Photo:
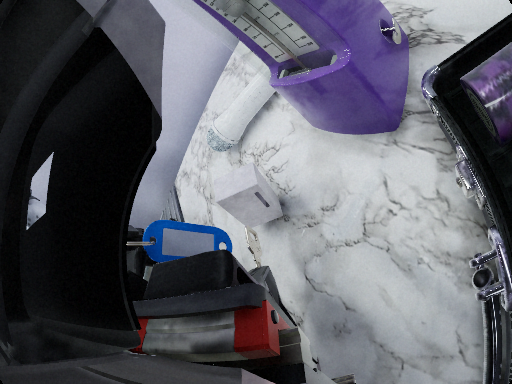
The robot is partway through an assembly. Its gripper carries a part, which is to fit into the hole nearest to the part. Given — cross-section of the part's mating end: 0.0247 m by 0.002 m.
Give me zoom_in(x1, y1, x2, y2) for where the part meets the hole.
zoom_in(180, 180, 290, 290)
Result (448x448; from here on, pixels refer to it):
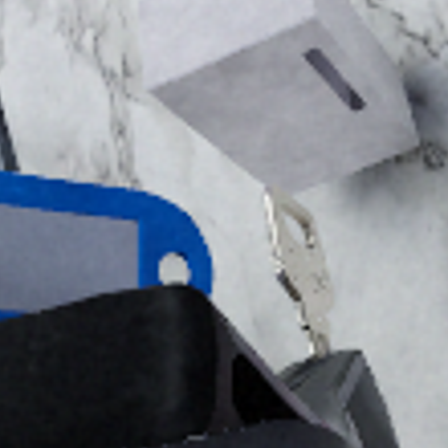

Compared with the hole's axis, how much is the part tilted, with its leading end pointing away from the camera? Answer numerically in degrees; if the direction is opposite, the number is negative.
-4

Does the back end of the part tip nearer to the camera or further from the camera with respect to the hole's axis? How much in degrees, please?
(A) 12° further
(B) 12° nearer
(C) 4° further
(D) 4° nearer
C

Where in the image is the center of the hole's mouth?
(336, 81)

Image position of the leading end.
(288, 198)

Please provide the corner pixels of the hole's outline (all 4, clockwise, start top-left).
(301, 53), (317, 46), (367, 106), (352, 112)

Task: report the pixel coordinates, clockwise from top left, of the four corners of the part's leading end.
(260, 182), (270, 178), (313, 213), (303, 216)

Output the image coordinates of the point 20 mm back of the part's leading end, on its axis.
(309, 299)

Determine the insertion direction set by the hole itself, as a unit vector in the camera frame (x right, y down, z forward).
[-0.18, -0.78, 0.59]

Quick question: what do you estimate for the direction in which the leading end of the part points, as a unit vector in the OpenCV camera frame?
[-0.20, -0.82, 0.53]

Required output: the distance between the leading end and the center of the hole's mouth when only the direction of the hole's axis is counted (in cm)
2.49

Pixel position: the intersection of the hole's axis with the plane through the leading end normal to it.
(362, 188)
